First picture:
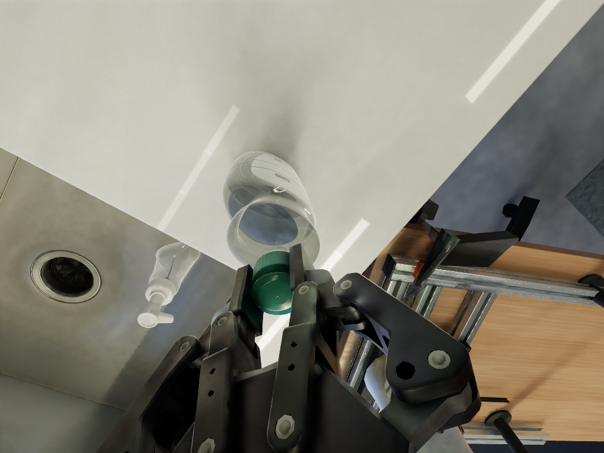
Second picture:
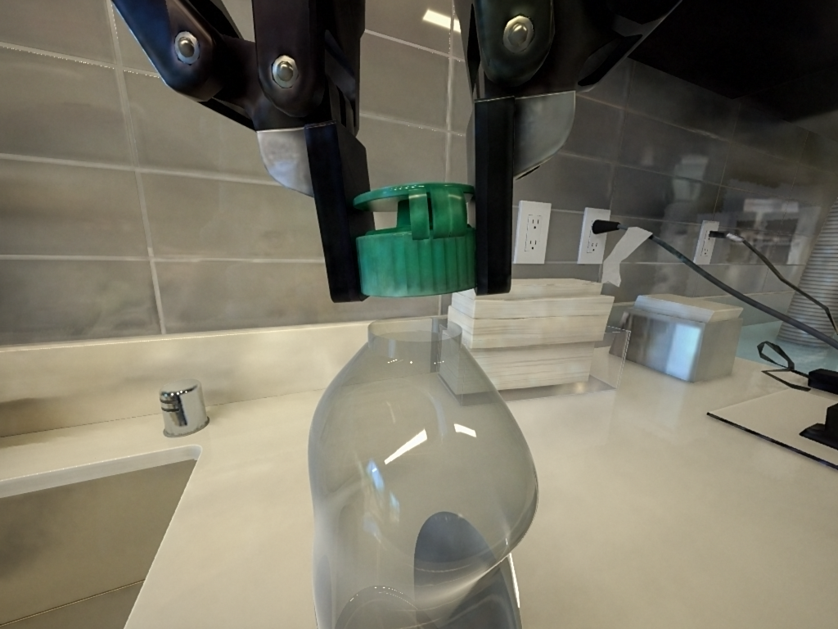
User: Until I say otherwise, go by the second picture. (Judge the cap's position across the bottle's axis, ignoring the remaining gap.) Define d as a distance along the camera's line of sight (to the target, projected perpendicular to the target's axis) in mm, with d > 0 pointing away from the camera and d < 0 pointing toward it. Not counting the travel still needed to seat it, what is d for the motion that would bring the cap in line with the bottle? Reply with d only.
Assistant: -2
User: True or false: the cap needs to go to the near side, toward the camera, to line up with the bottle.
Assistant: True
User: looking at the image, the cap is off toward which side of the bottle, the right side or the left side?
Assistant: the right side
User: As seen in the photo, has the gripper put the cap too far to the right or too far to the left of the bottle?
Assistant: It has put it too far to the right.
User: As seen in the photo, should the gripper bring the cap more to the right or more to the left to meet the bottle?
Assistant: It should bring it more to the left.
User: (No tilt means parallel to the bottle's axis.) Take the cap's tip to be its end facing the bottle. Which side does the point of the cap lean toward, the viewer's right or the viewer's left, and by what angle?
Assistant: The viewer's right, 6.0°
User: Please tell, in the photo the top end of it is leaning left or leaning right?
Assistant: left
